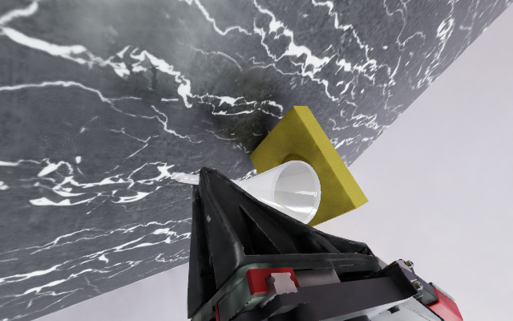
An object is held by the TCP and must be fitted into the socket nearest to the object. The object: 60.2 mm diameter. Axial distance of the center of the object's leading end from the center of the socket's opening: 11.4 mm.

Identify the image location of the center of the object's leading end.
[294, 193]

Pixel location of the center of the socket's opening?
[293, 183]

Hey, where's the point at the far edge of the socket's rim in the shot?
[274, 190]

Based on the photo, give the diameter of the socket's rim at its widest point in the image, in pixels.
63

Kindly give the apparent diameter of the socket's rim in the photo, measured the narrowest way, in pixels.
45

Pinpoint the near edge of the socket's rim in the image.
[317, 174]

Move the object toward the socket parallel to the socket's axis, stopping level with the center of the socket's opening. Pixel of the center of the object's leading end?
[302, 190]

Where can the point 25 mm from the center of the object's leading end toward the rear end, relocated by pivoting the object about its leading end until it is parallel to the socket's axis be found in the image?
[274, 200]

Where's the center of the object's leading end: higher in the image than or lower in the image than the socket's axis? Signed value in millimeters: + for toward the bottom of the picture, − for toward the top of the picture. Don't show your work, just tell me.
8.9

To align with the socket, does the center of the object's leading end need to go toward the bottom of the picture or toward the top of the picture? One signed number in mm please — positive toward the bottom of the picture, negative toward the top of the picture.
-8.9

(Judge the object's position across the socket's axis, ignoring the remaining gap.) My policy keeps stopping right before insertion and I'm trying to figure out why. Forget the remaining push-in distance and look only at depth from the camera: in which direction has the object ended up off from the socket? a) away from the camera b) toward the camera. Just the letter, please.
b

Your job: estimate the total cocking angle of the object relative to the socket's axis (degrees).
19
